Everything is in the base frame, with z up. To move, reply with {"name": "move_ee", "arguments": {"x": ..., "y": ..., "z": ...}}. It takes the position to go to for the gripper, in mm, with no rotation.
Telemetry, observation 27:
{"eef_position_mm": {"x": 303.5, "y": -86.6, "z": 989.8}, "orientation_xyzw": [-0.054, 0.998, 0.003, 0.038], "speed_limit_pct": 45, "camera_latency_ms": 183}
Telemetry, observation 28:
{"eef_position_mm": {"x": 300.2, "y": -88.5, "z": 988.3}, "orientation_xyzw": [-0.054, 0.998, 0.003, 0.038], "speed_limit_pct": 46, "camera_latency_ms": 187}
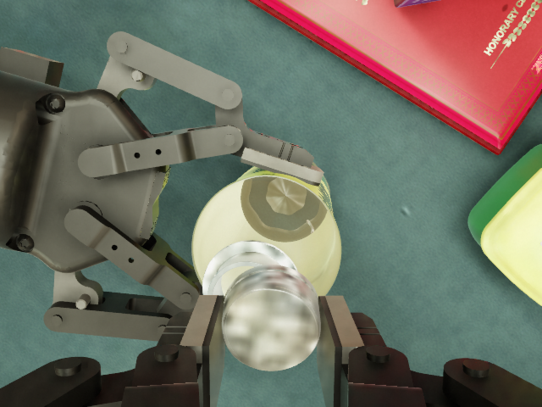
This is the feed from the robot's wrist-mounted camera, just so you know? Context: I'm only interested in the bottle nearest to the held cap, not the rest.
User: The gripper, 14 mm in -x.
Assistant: {"name": "move_ee", "arguments": {"x": 286.2, "y": -88.5, "z": 988.3}}
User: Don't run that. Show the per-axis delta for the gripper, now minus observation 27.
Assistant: {"x": -3.3, "y": -1.9, "z": -1.5}
